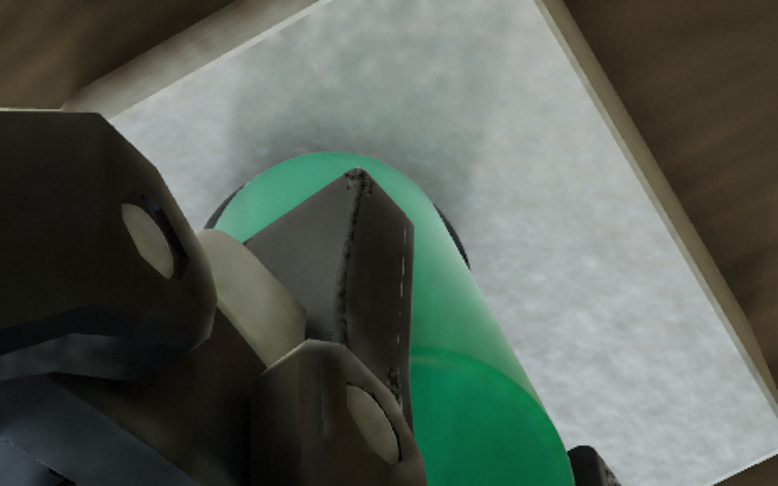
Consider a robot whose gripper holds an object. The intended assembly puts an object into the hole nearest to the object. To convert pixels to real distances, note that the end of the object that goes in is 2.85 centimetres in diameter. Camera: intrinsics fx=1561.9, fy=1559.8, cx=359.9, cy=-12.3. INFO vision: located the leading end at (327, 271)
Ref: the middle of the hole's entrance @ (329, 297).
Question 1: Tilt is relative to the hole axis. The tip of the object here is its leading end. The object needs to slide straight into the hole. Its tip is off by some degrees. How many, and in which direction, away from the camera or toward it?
6.9 degrees, away from the camera.
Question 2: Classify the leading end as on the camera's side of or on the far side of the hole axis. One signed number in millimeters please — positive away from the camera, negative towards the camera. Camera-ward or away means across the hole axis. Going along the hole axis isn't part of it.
-4.7
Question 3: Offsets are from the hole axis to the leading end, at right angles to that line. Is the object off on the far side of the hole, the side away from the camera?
No
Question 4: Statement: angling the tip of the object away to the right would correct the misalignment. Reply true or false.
true
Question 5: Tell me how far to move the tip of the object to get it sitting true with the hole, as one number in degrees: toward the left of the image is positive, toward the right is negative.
-8.2°
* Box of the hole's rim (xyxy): [186, 159, 473, 429]
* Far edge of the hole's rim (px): (305, 426)
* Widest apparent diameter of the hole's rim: 288 px
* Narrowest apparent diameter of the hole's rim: 267 px
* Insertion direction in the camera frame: [0.06, -0.23, 0.97]
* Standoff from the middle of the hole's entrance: 3.2 mm
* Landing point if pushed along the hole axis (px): (329, 259)
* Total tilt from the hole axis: 10.7°
